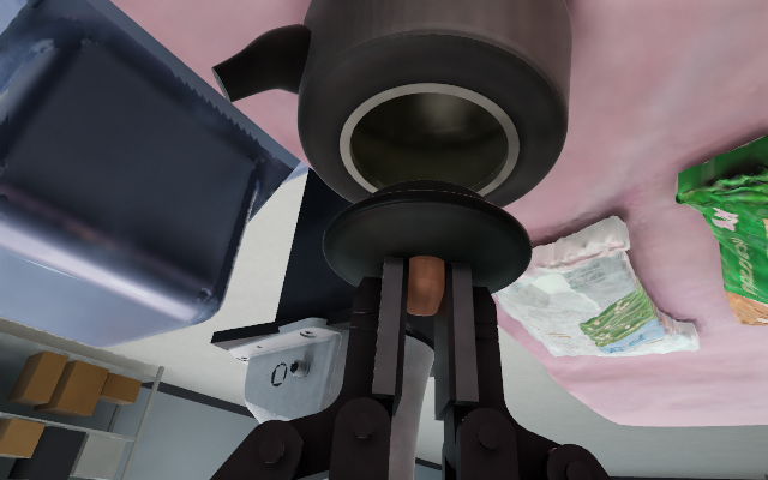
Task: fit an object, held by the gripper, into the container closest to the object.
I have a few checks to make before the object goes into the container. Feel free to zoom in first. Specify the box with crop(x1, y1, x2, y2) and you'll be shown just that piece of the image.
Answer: crop(270, 0, 650, 380)
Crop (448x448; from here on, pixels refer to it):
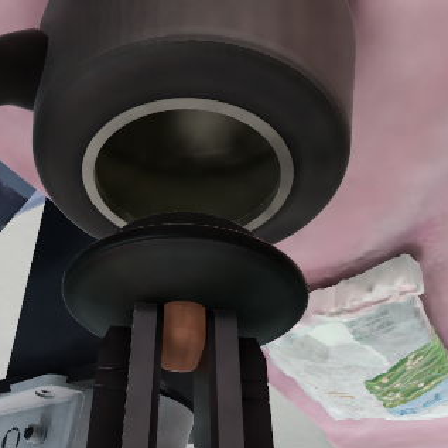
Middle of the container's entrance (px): (185, 183)
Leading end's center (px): (184, 262)
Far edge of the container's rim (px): (183, 239)
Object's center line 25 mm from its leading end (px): (180, 350)
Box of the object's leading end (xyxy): [103, 210, 266, 303]
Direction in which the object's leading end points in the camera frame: [0.08, -0.85, 0.53]
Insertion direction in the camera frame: [0.09, -0.85, 0.53]
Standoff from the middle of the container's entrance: 24.9 mm
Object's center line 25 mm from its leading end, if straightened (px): (179, 350)
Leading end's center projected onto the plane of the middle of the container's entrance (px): (187, 190)
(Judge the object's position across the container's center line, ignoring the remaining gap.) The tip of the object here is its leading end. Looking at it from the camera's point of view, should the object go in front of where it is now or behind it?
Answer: front
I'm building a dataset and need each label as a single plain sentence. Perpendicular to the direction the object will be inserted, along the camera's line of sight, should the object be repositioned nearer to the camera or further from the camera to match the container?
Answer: It should be repositioned nearer to the camera.
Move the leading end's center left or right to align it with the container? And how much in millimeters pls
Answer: Left, 0.6 mm
